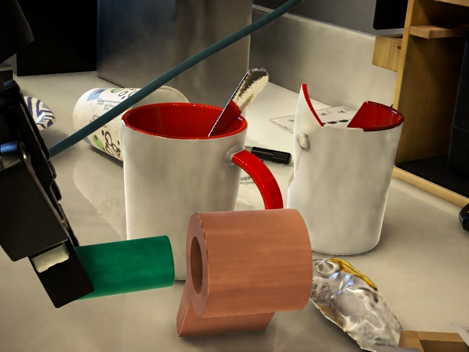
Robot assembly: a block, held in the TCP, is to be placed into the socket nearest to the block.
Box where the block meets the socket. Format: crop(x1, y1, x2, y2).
crop(60, 160, 250, 350)
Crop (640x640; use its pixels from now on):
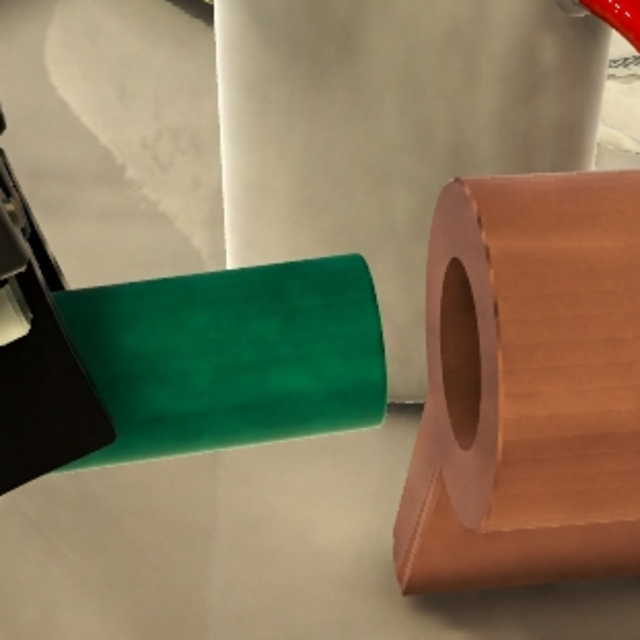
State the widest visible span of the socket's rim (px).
195 px
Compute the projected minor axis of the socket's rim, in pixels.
40 px
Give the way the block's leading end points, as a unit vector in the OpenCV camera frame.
[0.97, -0.11, 0.23]
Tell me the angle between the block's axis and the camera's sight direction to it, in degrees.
82.1°
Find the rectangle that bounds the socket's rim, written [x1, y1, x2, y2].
[439, 257, 481, 451]
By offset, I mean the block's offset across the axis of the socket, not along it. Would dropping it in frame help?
Yes
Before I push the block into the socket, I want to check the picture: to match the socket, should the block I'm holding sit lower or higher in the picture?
lower
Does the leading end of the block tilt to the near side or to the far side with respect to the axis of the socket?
Near side
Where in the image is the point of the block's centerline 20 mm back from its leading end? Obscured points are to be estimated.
(248, 355)
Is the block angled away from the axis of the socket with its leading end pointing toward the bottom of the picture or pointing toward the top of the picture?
Up
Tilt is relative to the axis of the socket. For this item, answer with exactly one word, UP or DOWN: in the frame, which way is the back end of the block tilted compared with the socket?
DOWN
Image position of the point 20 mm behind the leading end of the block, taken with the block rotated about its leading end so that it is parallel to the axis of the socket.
(248, 347)
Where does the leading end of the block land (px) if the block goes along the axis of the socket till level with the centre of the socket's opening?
(462, 333)
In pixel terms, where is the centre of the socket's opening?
(459, 354)
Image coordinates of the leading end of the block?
(372, 339)
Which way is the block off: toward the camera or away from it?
Toward the camera, 2.9 mm.
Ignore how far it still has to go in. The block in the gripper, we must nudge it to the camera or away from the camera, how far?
Away from the camera, 2.9 mm.
